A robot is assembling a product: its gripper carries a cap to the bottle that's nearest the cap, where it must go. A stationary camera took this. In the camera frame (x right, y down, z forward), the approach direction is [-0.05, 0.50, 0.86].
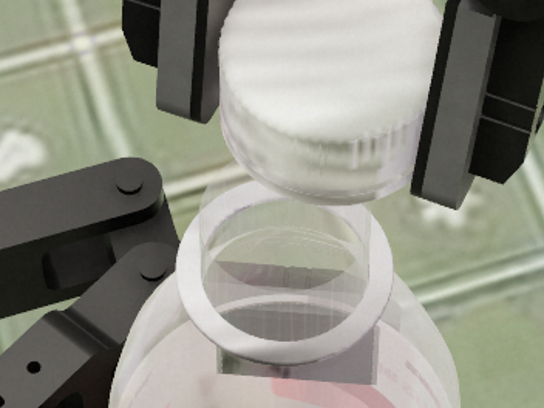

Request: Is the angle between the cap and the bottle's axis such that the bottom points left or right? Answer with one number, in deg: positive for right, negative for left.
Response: 0
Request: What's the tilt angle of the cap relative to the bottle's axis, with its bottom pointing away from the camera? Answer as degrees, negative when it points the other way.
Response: -1
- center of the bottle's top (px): (285, 267)
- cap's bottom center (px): (332, 112)
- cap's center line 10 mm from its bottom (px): (334, 69)
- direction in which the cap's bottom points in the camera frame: [-0.05, 0.52, 0.85]
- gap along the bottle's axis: 42.5 mm
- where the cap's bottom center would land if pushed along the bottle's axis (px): (327, 270)
